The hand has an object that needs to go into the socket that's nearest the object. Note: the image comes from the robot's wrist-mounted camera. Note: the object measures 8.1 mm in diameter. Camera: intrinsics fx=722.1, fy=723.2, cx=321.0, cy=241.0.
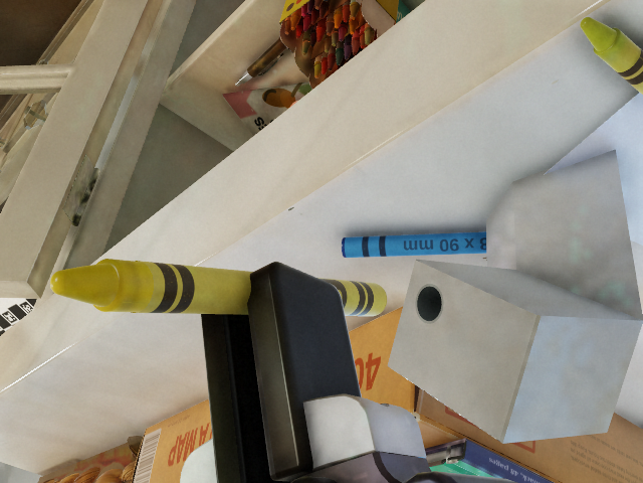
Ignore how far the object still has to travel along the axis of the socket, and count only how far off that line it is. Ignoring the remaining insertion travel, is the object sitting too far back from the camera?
No.

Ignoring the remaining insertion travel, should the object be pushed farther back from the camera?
Yes.

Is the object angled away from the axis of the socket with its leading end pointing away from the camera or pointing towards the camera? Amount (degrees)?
away, 21°
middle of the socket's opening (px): (429, 303)
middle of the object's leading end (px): (373, 299)
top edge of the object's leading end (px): (374, 282)
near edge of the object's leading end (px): (388, 300)
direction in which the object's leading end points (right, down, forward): [0.55, 0.09, 0.83]
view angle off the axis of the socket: 46°
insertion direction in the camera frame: [0.81, 0.09, 0.58]

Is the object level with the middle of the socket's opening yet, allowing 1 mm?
no
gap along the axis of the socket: 22.5 mm
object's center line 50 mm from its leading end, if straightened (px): (184, 288)
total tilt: 21°
